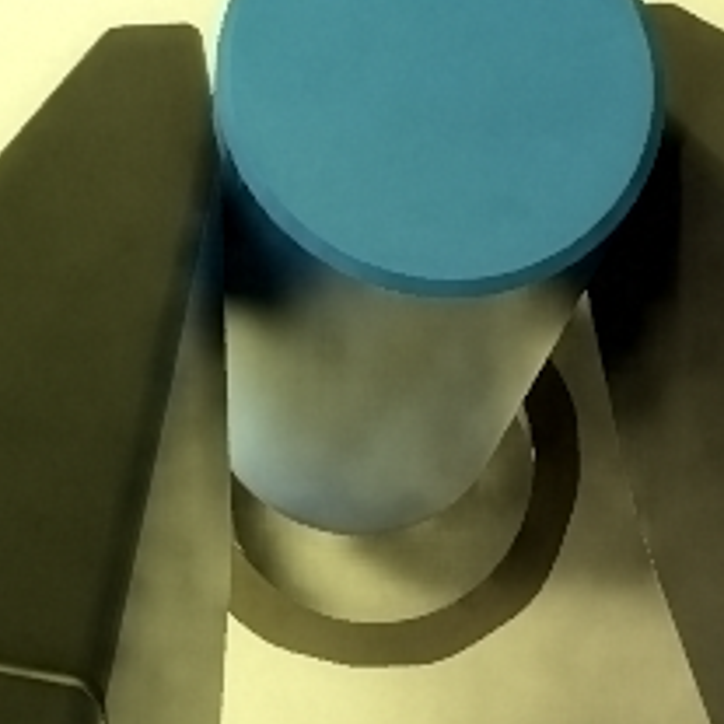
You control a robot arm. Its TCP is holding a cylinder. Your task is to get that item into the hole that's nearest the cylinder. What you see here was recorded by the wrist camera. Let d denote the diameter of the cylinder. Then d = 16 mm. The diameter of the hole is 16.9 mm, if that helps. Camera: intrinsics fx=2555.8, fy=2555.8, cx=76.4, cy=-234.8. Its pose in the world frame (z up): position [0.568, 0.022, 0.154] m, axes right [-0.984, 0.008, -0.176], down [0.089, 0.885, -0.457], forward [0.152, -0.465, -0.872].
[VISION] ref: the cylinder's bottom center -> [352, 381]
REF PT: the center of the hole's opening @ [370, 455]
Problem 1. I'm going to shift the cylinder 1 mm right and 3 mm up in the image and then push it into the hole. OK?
No. That move goes the wrong way. Swing the cylinder's top 8.2° left, pivoting on its bottom. Move the cylinder 1 mm right and 3 mm down in the image. Then slide it straight in.
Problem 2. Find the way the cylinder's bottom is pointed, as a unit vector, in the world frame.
[0.14, -0.03, -0.99]
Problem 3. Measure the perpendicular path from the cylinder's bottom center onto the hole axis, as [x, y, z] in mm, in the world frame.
[-0.5, 3.2, 0.0]
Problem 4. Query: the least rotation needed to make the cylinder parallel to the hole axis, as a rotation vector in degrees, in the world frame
[2, 8, 0]
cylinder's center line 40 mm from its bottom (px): [418, 149]
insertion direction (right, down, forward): [0.18, 0.46, 0.87]
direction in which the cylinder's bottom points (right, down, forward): [0.03, 0.44, 0.90]
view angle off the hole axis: 13.0°
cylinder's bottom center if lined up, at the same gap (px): [366, 442]
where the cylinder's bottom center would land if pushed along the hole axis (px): [357, 395]
